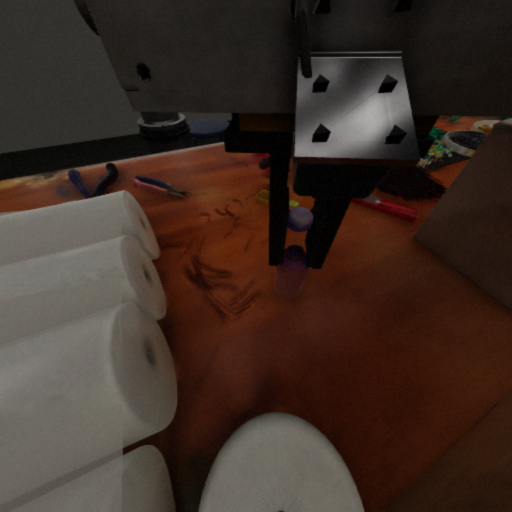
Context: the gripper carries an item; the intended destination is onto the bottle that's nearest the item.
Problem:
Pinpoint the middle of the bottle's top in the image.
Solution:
(295, 251)
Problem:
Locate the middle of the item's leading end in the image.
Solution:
(298, 222)
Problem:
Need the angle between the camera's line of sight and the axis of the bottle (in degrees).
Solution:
43
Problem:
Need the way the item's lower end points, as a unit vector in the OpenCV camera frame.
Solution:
[0.05, 0.33, 0.94]
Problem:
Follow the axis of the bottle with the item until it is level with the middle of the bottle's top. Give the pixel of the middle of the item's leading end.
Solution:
(294, 240)
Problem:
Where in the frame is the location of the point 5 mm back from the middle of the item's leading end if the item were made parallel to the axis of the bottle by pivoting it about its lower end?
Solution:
(299, 216)
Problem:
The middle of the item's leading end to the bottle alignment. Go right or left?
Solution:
right
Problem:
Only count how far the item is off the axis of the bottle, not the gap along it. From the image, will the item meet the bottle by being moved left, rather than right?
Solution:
No
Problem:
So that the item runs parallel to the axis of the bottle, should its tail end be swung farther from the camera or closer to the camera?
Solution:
farther
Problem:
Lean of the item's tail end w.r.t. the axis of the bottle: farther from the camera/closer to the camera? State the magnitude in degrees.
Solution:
21° closer
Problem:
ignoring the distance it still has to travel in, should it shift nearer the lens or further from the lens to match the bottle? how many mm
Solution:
nearer the lens, 10.5 mm
